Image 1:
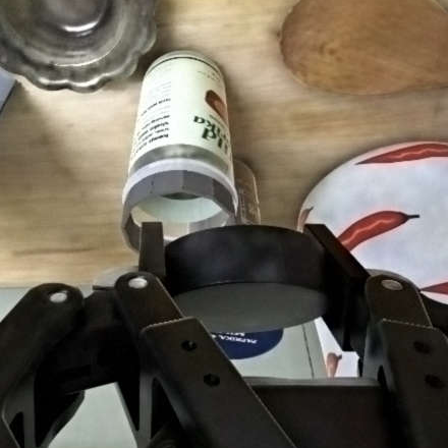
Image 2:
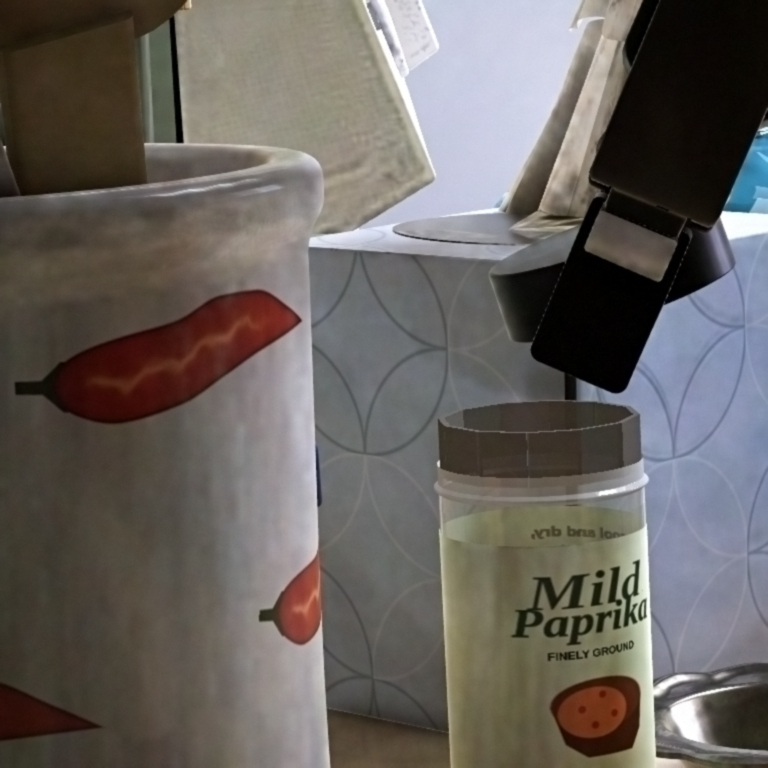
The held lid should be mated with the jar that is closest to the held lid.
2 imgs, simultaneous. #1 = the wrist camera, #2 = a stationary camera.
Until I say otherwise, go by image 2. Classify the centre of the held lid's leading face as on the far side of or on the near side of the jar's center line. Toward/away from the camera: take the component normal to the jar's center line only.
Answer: near side
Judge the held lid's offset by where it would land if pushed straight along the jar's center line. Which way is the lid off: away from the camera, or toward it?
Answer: toward
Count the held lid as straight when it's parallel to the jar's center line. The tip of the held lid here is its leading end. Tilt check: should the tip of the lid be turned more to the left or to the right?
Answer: left
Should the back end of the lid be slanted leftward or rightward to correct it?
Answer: It should be slanted rightward.
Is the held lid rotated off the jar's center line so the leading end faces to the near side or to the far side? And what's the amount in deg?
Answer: far side, 2°
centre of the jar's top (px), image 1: [179, 231]
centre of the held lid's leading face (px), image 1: [237, 259]
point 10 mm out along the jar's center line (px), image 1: [178, 252]
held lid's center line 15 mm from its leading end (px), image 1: [243, 309]
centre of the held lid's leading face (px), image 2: [622, 300]
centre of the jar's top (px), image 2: [538, 416]
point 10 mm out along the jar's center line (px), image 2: [536, 371]
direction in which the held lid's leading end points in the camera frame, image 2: [0.33, 0.93, 0.16]
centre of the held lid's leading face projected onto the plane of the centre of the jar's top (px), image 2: [626, 427]
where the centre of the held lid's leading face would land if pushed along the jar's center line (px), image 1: [231, 195]
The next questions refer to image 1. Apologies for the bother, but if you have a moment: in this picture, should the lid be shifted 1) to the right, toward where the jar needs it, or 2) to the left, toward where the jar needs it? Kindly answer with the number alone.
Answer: 2
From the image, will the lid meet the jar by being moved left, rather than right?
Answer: Yes
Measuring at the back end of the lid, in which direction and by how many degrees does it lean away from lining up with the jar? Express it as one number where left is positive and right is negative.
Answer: -2°
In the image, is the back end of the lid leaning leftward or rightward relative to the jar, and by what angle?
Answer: Rightward, 2°
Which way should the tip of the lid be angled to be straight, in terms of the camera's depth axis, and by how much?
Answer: Away from the camera, 17°
